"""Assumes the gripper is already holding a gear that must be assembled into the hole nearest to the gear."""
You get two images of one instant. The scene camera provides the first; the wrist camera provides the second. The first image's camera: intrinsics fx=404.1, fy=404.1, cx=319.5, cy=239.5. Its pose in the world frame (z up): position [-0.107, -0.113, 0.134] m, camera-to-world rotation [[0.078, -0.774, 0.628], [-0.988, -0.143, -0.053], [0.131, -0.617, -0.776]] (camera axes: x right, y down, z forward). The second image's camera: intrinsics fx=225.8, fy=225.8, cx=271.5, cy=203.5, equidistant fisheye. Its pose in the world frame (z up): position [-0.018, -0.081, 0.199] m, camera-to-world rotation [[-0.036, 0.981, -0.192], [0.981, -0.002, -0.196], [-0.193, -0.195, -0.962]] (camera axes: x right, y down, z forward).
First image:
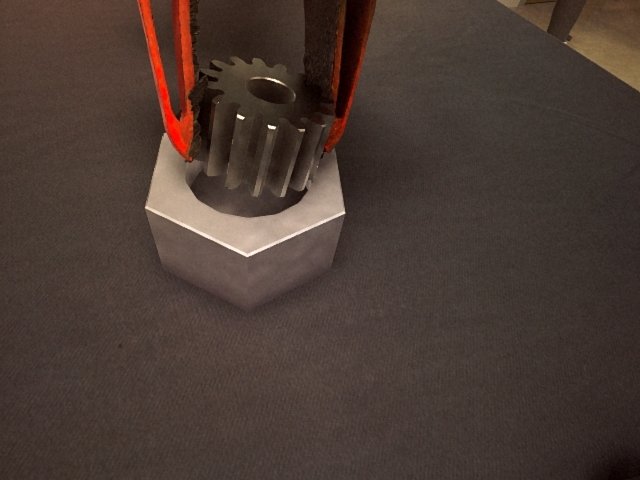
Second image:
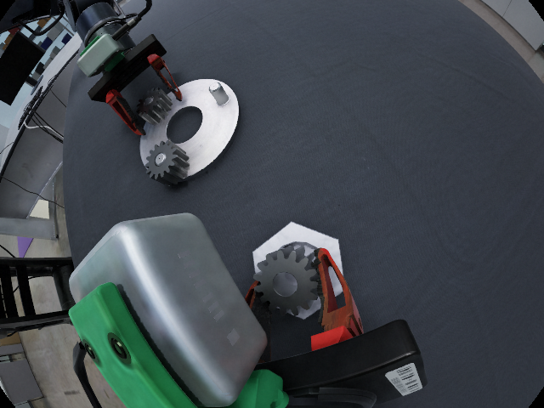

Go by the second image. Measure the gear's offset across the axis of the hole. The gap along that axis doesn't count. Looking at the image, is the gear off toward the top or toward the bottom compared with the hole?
It's off toward the bottom of the image.

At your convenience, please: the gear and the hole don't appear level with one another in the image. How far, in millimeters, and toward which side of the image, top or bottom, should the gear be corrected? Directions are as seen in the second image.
Toward the top, 2.0 mm

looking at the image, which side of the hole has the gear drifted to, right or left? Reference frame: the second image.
left

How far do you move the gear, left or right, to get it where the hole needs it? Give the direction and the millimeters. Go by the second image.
1.6 mm right

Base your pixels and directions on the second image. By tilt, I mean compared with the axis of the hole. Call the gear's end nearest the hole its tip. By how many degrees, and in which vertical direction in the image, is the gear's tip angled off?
7° up

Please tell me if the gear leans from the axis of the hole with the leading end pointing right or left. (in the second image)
Right

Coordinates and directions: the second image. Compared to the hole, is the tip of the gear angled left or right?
Right.

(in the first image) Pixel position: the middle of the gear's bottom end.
(255, 157)

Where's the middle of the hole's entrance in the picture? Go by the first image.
(250, 170)

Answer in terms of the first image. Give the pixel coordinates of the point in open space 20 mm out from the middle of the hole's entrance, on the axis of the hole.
(249, 122)

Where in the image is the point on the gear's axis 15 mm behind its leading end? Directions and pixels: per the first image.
(264, 119)

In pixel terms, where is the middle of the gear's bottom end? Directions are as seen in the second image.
(295, 275)

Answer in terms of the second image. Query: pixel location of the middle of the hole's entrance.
(298, 271)

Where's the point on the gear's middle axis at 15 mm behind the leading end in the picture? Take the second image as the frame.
(289, 280)

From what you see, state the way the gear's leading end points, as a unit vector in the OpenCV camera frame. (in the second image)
[0.34, 0.07, 0.94]

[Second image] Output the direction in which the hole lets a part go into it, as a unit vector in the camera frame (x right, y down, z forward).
[0.19, 0.20, 0.96]

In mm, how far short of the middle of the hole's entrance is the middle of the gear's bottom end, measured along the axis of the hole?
4.5 mm

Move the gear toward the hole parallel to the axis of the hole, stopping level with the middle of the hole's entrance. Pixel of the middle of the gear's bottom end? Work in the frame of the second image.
(295, 274)

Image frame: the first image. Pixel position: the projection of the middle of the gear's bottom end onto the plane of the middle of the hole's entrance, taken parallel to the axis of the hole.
(255, 167)
